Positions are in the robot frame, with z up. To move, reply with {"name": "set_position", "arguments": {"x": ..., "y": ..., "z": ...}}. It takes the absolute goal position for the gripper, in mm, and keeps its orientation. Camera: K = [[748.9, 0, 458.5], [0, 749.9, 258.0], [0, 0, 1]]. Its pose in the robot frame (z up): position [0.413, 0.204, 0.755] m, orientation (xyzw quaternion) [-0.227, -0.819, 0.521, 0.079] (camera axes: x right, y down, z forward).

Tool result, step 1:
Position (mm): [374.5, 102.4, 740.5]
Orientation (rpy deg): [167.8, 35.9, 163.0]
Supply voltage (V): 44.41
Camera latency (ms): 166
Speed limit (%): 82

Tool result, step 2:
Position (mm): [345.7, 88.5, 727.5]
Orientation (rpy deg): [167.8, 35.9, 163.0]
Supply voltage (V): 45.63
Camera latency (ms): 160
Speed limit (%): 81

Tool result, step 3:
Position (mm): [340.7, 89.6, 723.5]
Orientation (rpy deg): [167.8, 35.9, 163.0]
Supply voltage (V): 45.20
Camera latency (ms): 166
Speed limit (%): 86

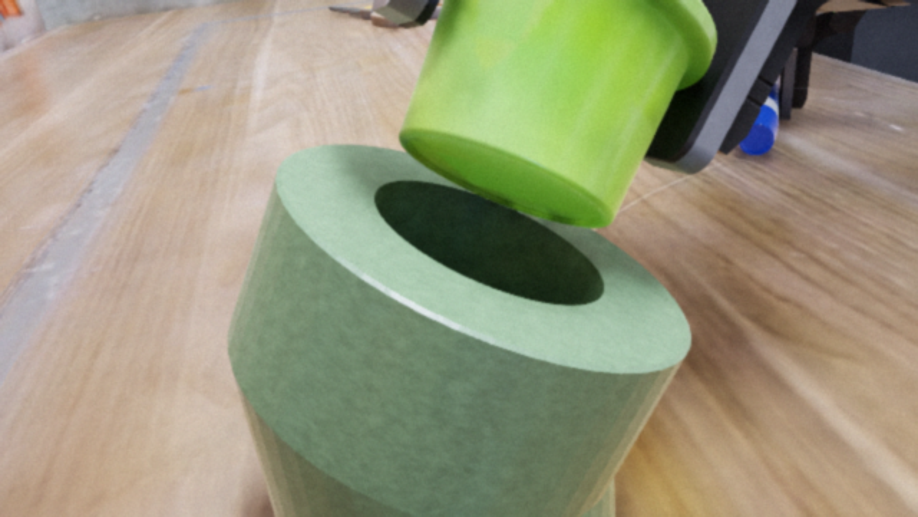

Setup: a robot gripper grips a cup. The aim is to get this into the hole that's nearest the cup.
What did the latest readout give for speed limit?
86%
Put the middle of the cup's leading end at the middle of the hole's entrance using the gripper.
{"name": "set_position", "arguments": {"x": 340.6, "y": 82.8, "z": 710.6}}
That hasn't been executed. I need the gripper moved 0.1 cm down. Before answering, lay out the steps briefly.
Now at [340.7, 89.6, 723.5]
Move by [0.0, 0.0, -1.0]
x: 340.7 + 0.0 = 340.7
y: 89.6 + 0.0 = 89.6
z: 723.5 - 1.0 = 722.5
Answer: {"name": "set_position", "arguments": {"x": 340.7, "y": 89.6, "z": 722.5}}
